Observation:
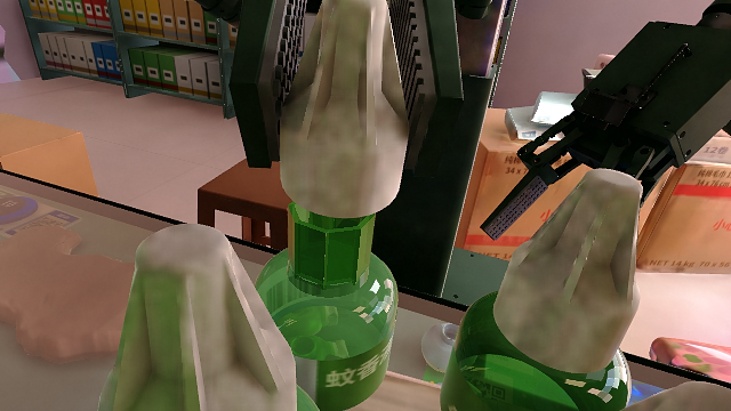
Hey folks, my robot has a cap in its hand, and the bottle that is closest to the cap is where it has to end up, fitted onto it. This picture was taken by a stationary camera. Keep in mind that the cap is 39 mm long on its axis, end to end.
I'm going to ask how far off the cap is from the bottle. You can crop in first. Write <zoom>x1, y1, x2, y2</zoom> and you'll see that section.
<zoom>150, 0, 530, 380</zoom>
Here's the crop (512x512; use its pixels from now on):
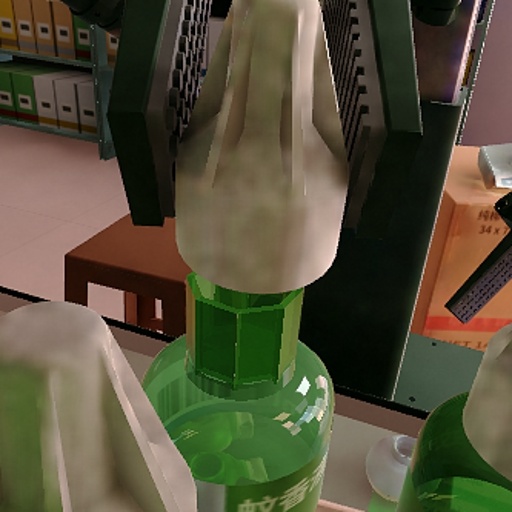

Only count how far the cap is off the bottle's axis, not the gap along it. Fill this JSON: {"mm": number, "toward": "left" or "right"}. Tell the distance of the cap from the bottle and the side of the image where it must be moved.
{"mm": 2, "toward": "left"}

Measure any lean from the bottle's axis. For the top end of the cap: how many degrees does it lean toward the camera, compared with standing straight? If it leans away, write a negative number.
+14°

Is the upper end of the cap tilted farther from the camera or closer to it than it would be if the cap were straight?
closer

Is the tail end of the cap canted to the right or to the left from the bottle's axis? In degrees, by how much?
1° right

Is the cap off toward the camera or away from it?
toward
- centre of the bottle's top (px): x=245, y=282
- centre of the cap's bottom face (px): x=257, y=239
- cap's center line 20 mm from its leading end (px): x=266, y=132
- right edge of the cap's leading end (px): x=336, y=245
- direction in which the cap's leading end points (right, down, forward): [-0.11, 0.73, 0.68]
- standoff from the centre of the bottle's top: 10 mm
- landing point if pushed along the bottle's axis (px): x=254, y=291
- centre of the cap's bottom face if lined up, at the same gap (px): x=247, y=231
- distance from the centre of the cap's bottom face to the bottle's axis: 3 mm
